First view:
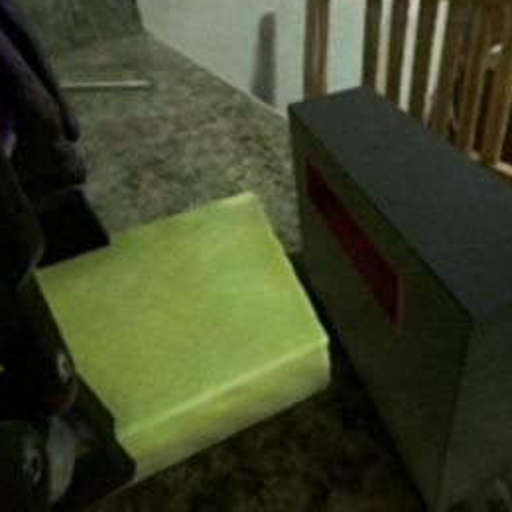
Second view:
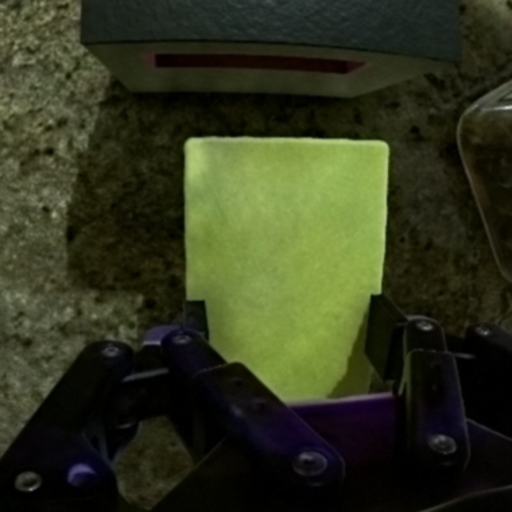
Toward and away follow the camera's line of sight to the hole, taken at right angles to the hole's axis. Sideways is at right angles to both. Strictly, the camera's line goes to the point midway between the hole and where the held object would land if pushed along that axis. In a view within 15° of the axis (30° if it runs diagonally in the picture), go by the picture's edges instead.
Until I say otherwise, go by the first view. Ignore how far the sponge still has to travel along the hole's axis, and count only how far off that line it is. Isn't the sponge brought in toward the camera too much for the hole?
Yes
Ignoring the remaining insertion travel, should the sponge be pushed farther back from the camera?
Yes.
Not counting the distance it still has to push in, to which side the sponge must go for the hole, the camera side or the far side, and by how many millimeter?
To the far side, 6.5 mm.
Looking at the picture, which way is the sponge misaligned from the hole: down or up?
Down
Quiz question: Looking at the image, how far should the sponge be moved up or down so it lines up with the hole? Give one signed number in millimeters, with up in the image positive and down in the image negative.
+7.0 mm
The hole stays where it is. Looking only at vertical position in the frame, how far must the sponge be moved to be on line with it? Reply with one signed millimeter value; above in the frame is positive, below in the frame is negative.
+7.0 mm
